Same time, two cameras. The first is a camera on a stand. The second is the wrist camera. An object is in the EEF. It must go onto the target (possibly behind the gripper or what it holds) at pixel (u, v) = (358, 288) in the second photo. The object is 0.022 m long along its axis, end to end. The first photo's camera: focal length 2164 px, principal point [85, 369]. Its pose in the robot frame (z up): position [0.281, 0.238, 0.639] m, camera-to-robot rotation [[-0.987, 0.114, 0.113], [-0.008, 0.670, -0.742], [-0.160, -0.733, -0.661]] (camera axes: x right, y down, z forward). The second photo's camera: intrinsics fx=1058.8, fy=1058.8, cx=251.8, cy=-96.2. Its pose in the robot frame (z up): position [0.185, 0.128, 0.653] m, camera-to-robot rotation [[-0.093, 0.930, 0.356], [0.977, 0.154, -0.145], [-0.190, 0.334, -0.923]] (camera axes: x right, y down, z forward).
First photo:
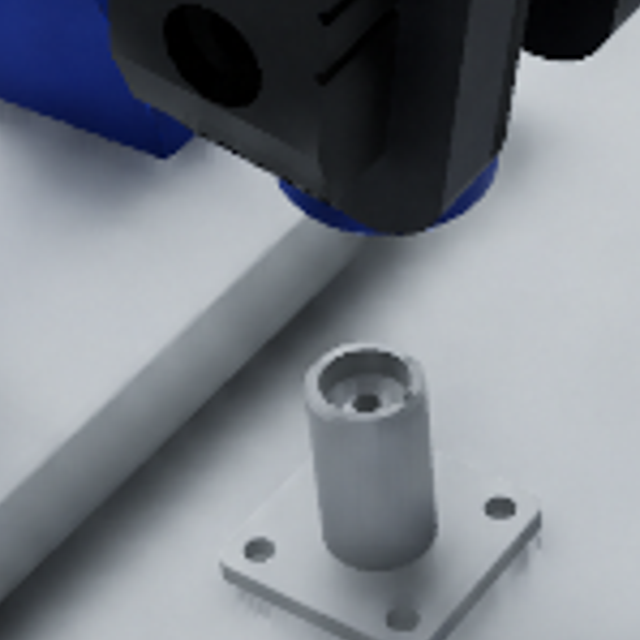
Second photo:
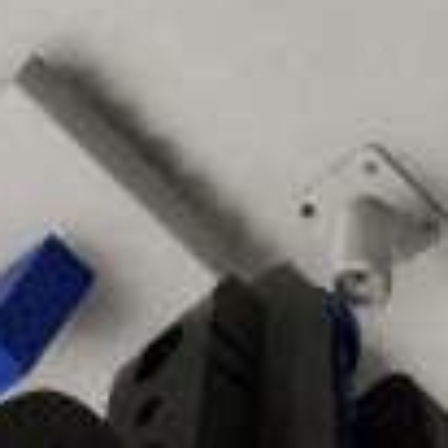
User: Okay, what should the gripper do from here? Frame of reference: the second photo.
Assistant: Swing the object's tail end 4° left and 3° away from the camera, pivoting on its leading end. Shift the object 0.6 cm right and 0.3 cm away from the camera. Then slide it straight on.
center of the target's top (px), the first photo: [364, 380]
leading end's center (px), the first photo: [385, 165]
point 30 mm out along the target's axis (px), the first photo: [325, 5]
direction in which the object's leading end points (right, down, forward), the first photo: [0.11, 0.68, 0.72]
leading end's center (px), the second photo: [299, 332]
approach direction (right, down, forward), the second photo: [0.19, -0.33, 0.92]
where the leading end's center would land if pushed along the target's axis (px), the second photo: [314, 260]
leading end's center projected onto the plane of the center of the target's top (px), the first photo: [398, 315]
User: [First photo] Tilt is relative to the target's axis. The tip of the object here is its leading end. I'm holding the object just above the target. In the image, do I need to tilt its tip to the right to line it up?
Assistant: Yes
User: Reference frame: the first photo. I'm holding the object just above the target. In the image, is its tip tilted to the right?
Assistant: No
